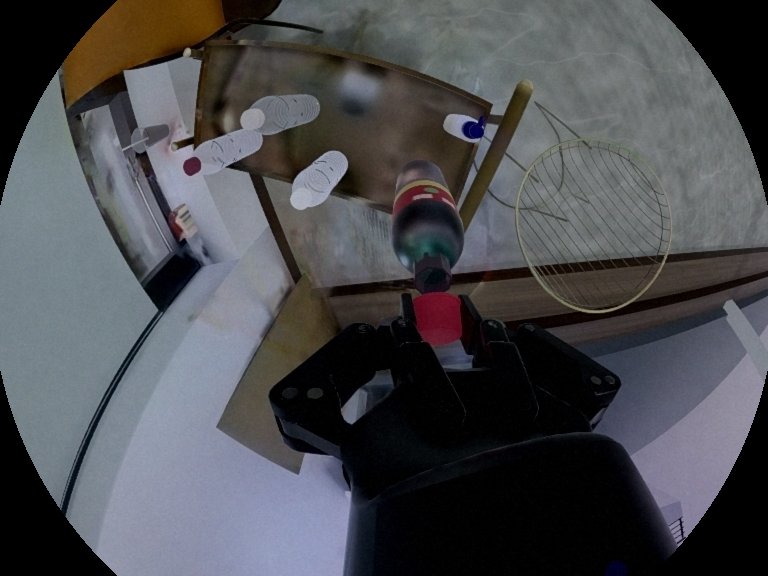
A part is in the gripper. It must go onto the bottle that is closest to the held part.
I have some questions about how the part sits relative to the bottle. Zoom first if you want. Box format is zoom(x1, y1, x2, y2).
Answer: zoom(370, 250, 500, 380)
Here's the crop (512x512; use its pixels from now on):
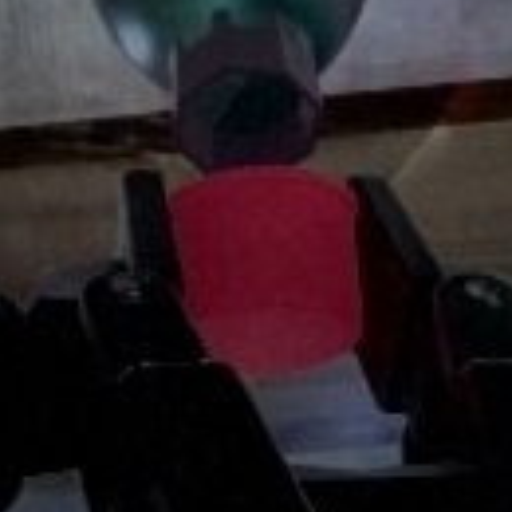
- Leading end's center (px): [256, 220]
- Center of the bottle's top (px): [246, 127]
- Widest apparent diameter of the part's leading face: 210 px
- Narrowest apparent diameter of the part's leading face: 101 px
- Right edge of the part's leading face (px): [360, 211]
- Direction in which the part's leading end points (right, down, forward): [0.03, -0.84, 0.54]
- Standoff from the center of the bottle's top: 17.1 mm
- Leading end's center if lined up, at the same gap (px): [254, 197]
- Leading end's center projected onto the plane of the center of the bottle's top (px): [248, 150]
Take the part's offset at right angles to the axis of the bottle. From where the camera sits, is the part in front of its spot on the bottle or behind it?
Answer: behind
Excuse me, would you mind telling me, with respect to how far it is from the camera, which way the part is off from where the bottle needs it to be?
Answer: Too far from the camera
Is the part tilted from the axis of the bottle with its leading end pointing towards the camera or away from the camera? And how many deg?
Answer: Towards, 18°
